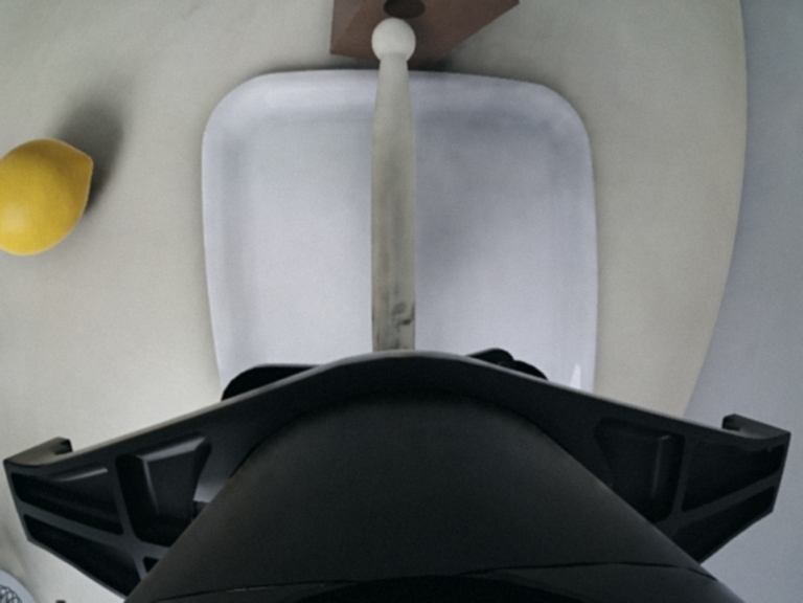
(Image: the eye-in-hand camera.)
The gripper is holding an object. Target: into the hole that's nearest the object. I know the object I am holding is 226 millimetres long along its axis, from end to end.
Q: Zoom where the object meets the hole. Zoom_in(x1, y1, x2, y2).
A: zoom_in(310, 0, 470, 160)
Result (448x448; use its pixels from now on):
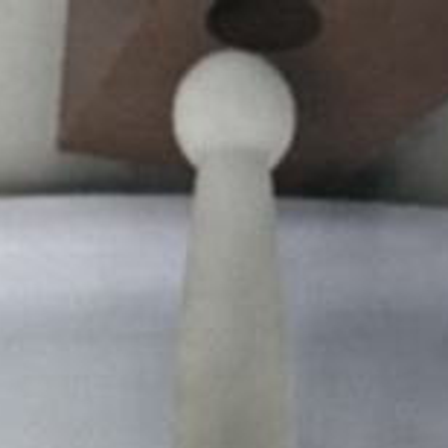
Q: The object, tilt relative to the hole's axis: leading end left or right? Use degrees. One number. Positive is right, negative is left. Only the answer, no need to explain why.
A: -1
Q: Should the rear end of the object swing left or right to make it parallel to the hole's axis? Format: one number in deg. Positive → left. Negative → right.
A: 1
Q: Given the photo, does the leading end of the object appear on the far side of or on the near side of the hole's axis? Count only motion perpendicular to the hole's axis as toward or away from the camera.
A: Near side
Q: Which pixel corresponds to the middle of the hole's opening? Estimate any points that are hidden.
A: (263, 22)
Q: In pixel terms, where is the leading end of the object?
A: (234, 57)
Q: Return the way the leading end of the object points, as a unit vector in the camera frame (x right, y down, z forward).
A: [0.00, -0.99, -0.12]
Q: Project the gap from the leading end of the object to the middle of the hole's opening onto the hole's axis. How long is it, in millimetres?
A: 9.0 mm
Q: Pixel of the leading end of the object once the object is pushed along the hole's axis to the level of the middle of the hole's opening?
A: (235, 5)
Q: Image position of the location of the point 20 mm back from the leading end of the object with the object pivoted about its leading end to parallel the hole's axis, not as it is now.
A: (232, 185)
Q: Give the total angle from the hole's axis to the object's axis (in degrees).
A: 1
